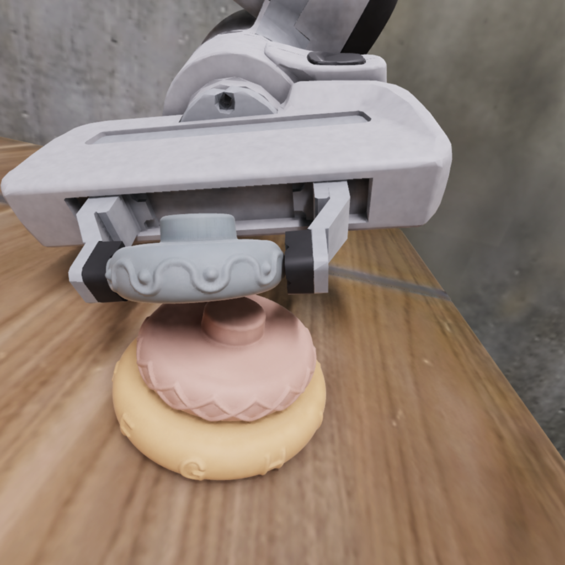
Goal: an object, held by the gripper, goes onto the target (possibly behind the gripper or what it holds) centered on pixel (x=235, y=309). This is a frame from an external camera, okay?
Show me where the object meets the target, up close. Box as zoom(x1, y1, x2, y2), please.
zoom(40, 190, 310, 460)
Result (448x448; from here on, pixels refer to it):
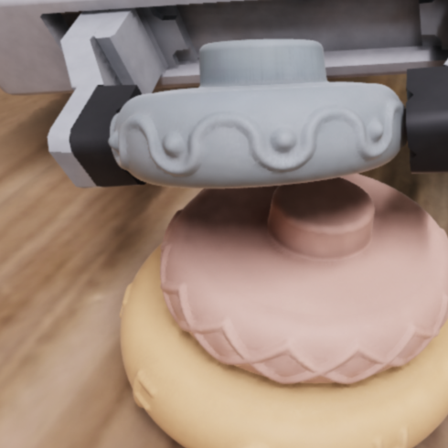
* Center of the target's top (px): (325, 198)
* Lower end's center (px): (271, 167)
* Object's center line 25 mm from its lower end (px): (262, 52)
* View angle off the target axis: 57 deg
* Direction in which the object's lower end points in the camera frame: [0.04, 0.99, 0.13]
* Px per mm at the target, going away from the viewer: 2.2
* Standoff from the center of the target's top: 13.0 mm
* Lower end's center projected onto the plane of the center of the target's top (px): (266, 215)
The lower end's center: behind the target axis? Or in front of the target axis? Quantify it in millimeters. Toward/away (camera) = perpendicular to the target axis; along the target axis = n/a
In front, 10.1 mm
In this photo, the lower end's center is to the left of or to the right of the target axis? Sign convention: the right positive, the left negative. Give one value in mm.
-13.3
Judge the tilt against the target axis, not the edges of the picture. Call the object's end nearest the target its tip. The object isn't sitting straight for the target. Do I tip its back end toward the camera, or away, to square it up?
Toward
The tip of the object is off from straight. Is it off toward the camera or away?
toward
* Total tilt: 24 deg
